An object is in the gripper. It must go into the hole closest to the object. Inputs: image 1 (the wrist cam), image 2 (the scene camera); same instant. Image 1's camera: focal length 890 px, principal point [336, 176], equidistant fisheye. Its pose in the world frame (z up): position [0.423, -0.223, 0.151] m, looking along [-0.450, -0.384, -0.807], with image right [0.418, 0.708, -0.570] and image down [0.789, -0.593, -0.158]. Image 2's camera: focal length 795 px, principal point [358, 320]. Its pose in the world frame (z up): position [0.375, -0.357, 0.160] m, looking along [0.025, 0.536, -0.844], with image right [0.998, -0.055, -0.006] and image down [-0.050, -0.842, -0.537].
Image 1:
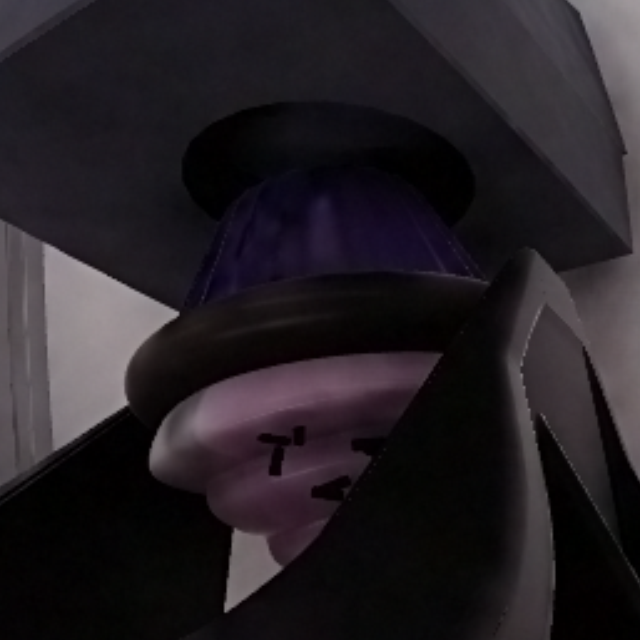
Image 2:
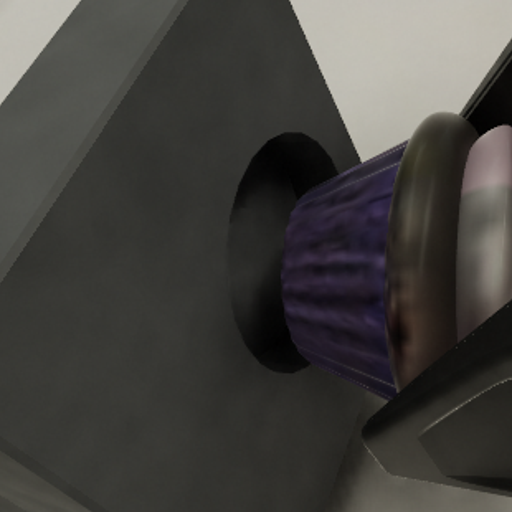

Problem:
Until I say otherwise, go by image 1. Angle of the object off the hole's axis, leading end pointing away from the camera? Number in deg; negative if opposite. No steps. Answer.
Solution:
1

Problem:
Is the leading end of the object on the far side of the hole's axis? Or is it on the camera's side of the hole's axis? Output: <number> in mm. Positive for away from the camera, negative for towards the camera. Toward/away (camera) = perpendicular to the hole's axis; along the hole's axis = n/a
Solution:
3.8

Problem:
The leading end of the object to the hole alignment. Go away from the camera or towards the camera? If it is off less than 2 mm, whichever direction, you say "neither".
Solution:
Towards

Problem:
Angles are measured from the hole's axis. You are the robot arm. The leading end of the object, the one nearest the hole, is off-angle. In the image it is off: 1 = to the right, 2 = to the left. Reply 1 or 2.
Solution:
2

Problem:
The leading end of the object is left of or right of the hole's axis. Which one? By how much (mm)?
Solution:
Left, 0.3 mm
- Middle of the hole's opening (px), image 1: [327, 188]
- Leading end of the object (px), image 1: [323, 216]
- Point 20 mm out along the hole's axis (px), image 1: [316, 321]
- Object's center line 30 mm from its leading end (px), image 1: [347, 418]
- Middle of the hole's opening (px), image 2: [297, 254]
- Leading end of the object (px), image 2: [309, 277]
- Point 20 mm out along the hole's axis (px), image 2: [404, 259]
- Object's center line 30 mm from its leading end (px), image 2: [484, 276]
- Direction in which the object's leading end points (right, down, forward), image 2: [-0.96, -0.01, 0.29]
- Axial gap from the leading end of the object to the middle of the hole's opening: 2.4 mm
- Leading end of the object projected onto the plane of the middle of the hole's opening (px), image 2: [298, 276]
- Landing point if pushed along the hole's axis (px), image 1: [324, 201]
